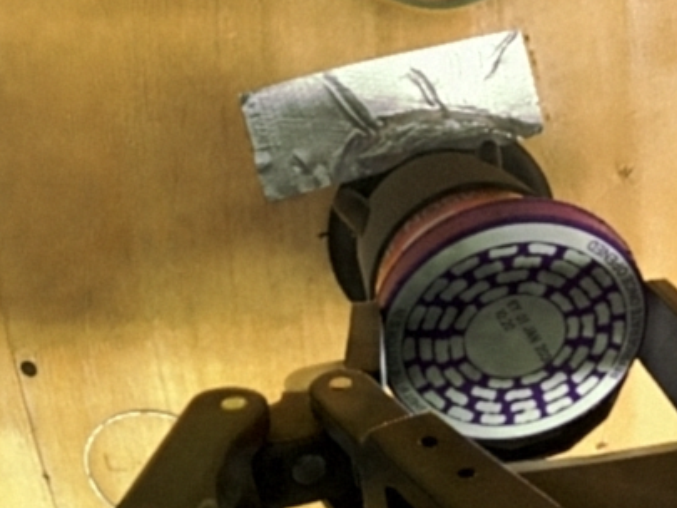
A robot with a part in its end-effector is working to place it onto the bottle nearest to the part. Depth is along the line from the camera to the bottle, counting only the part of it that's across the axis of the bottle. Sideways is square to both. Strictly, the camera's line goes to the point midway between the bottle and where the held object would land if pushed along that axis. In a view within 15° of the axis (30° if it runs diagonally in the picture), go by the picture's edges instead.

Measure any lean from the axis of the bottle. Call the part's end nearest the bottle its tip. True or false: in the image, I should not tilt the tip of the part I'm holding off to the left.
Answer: False
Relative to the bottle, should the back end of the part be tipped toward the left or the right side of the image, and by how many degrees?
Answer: Toward the right side, 9 degrees
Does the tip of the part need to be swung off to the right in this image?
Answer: No.
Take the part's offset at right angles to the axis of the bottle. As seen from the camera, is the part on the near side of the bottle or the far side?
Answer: near
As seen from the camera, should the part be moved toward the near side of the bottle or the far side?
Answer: far
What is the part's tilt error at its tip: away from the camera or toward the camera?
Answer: The tip is off by 7° toward the camera.
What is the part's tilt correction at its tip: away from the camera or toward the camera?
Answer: The tip needs 7° away from the camera.
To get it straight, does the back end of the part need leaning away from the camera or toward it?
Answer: Toward the camera
